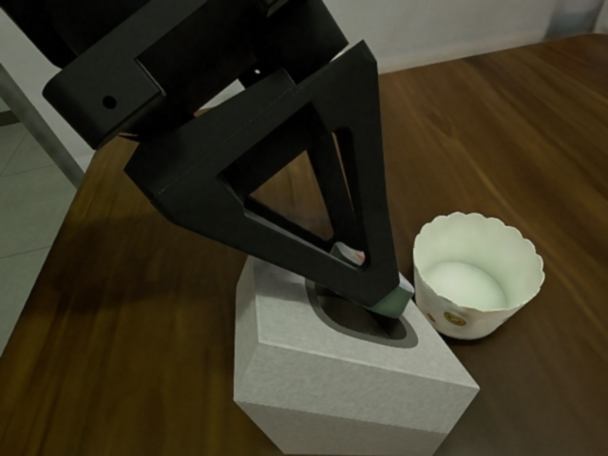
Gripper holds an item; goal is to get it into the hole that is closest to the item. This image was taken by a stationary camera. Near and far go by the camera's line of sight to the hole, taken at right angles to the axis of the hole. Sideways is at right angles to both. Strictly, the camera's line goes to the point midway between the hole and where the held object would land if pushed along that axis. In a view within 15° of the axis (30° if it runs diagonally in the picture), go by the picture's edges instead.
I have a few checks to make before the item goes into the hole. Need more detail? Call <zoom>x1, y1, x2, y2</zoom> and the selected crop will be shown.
<zoom>280, 200, 440, 360</zoom>
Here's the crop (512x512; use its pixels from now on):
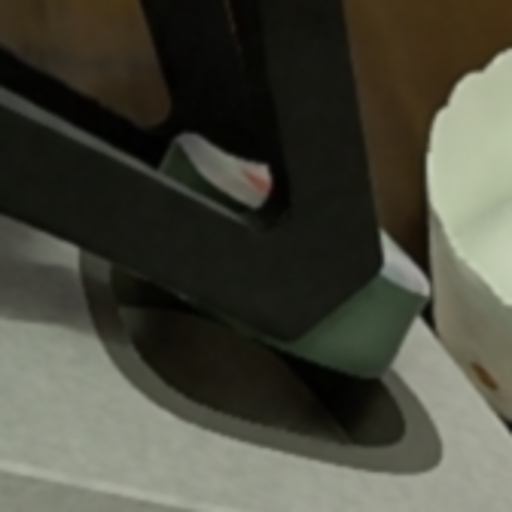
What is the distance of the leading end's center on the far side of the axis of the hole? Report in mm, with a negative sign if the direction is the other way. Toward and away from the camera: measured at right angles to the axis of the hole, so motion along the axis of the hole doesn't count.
3.2
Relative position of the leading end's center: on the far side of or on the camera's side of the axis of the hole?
far side
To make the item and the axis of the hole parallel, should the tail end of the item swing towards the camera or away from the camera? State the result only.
towards
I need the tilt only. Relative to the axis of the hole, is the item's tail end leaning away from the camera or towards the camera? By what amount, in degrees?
away, 9°
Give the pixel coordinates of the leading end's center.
(248, 296)
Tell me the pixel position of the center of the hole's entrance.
(250, 340)
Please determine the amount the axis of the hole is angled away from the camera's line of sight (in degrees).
65°
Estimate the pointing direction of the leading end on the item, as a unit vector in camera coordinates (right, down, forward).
[-0.45, 0.88, 0.15]
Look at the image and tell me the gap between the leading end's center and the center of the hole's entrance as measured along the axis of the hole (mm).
3.8 mm
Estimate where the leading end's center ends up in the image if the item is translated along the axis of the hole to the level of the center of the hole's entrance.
(236, 320)
